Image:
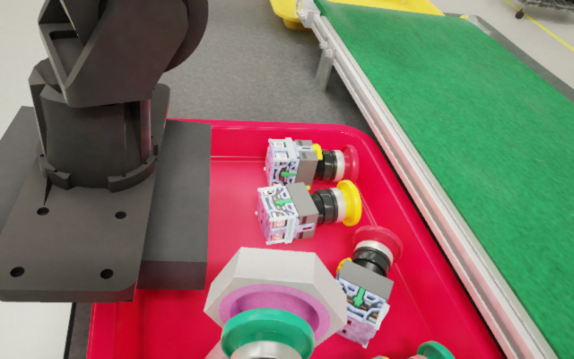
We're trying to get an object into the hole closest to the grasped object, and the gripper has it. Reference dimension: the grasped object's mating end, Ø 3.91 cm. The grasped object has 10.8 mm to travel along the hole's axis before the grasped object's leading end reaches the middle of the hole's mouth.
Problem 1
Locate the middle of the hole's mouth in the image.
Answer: (274, 318)
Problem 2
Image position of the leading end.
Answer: (268, 329)
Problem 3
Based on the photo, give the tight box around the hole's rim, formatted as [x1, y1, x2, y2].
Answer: [229, 290, 319, 342]
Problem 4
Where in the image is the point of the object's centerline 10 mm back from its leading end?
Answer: (267, 351)
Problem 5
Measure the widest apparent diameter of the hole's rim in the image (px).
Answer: 90
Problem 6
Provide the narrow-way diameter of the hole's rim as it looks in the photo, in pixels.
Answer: 51
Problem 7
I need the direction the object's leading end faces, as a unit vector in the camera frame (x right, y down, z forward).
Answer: [0.02, -0.62, 0.79]
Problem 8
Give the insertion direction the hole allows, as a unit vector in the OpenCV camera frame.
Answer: [0.09, -0.64, 0.77]
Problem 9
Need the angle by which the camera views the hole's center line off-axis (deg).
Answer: 58
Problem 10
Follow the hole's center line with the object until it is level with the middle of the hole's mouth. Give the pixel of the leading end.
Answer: (271, 308)
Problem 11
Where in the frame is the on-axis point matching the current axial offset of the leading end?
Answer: (271, 340)
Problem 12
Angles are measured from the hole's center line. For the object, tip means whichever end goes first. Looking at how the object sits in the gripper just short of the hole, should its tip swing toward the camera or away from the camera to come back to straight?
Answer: Its tip should swing 2° toward the camera.
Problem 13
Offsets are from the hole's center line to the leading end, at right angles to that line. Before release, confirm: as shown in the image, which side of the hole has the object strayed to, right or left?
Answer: Left
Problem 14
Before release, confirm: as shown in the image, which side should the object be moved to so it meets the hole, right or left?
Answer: Right
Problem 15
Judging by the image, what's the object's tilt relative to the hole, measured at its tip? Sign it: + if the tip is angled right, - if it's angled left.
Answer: -4°
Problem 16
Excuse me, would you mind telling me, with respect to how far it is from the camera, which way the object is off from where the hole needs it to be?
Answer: Too near the camera
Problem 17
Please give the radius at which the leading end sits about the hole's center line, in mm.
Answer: 8
